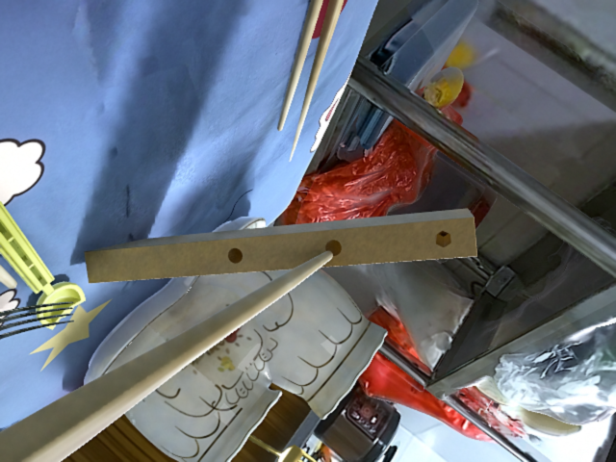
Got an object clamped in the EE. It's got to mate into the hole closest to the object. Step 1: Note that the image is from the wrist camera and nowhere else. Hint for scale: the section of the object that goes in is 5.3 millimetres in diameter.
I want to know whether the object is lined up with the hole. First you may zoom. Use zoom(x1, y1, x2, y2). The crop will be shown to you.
zoom(280, 220, 380, 320)
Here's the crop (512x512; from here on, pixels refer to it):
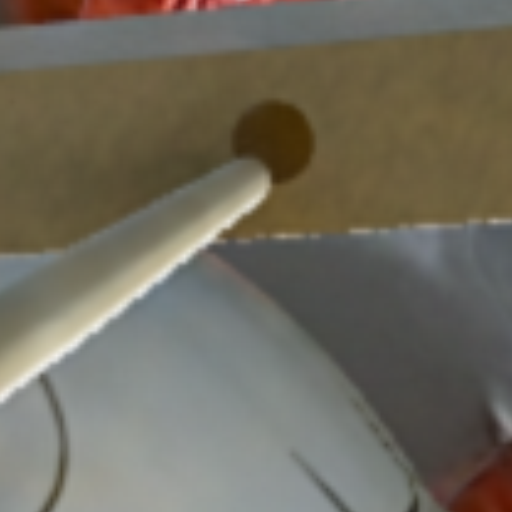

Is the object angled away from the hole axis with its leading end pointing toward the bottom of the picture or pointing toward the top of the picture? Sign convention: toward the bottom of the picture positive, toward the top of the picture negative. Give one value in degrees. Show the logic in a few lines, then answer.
Leading end at (252, 177)
50 mm back along its center line: (52, 307)
If it were straight, that would be at (89, 291)
The difference has a component of 18.5 px toward the bottom of the picture
At about 14.99 px/mm, that's 18.5 / 14.99 = 1.2 mm
Its tail end leans asin(1.2 / 50) = 1° that way, so its leading end points toward the top of the picture
Answer: -1

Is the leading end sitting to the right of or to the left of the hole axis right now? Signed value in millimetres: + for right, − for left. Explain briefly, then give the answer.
Leading end at (252, 177), hole at (273, 142)
Gap along the axis ≈ 0.6 mm
Pushed straight in, it lands at (253, 176)
Its miss has a component of 19.5 px left
Scale that way ≈ 11.58 px/mm
Offset = 19.5 / 11.58 = 1.7 mm
Answer: -1.7

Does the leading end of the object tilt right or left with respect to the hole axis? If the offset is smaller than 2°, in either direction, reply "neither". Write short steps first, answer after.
Leading end at (252, 177)
50 mm back along its center line: (52, 307)
If it were straight, that would be at (89, 291)
The difference has a component of 38.0 px left
At about 14.5 px/mm, that's 38.0 / 14.5 = 2.6 mm
Its tail end leans asin(2.6 / 50) = 3° that way, so its leading end points right
Answer: Right

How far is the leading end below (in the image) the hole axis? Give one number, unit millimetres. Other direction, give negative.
3.0

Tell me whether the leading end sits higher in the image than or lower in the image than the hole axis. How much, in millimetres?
3.0 mm lower

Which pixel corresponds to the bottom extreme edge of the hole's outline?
(272, 184)

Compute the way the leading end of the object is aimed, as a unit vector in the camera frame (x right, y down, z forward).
[0.31, -0.13, 0.94]
